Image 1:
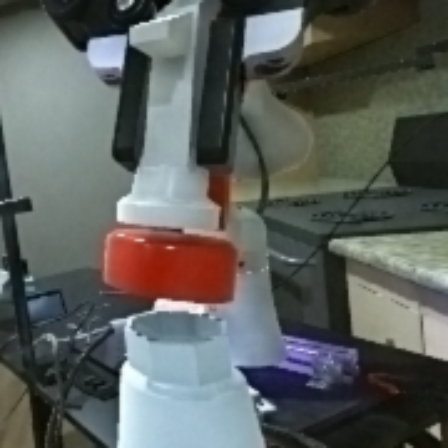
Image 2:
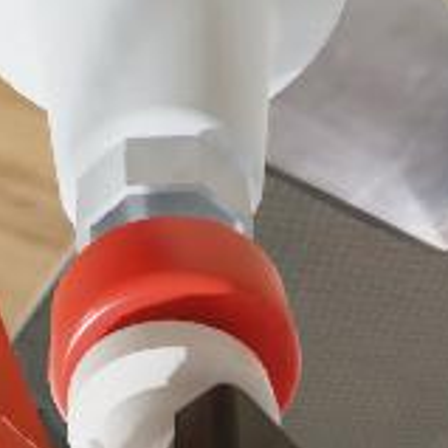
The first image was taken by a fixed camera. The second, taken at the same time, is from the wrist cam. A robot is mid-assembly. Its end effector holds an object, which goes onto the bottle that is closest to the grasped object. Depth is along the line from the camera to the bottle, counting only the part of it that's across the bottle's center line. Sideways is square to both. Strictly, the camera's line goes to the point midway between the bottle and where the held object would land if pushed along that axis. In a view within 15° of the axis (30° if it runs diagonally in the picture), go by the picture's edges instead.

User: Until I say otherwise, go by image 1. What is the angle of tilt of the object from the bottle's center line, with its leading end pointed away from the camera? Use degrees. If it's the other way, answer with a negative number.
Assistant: -6
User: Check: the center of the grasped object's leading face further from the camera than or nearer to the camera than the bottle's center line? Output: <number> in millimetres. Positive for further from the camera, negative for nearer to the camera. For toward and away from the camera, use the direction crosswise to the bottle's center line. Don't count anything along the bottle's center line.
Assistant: -1.3
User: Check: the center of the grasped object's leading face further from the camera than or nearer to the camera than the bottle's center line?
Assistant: nearer
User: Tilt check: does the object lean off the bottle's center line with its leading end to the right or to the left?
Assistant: left
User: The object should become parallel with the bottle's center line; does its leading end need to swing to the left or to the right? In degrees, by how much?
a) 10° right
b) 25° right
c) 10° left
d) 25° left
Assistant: a
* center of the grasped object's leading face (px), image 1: [164, 287]
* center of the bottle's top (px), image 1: [174, 325]
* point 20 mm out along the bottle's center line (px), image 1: [166, 257]
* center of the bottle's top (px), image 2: [165, 252]
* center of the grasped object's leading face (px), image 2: [169, 318]
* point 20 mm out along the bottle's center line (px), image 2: [170, 353]
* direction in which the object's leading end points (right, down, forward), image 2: [-0.07, -0.44, 0.90]
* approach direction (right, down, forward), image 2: [-0.04, -0.61, 0.79]
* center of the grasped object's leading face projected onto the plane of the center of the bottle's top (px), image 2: [166, 261]
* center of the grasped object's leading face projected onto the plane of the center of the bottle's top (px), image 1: [169, 326]
